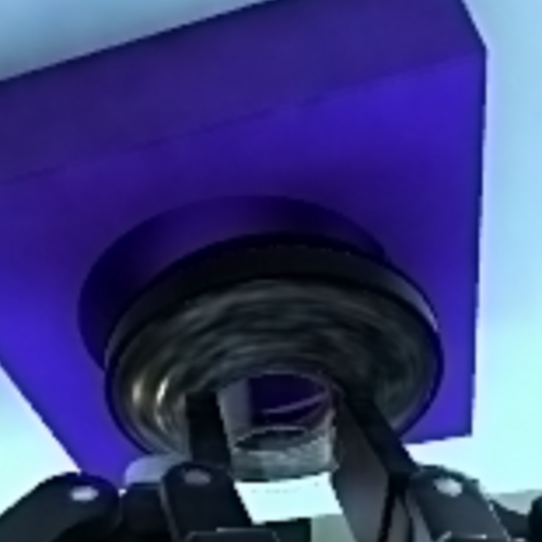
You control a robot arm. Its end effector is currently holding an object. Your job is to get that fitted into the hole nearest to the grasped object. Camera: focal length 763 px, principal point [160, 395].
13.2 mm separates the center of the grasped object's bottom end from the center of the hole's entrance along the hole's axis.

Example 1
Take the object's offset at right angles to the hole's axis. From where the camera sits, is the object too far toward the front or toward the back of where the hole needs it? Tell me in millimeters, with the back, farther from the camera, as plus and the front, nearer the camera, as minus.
-5.8 mm
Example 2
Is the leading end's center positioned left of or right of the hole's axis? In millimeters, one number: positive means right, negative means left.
6.6
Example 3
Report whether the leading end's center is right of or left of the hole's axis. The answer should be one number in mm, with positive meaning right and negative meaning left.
6.6
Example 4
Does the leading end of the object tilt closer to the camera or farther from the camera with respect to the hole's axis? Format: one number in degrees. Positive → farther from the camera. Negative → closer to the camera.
1
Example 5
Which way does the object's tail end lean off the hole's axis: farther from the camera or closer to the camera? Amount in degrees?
1° closer
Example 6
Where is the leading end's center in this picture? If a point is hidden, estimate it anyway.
[265, 344]
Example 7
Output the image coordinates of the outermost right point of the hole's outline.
[399, 305]
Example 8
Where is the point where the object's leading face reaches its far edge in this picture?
[271, 427]
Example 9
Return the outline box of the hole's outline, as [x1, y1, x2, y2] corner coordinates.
[78, 195, 399, 413]
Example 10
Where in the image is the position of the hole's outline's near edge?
[221, 196]
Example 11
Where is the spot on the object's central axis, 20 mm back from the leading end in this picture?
[272, 410]
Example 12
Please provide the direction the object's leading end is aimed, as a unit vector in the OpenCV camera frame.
[0.00, -0.79, 0.62]
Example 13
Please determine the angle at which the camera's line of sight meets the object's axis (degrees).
49
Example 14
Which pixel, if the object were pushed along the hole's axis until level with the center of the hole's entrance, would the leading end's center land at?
[260, 304]
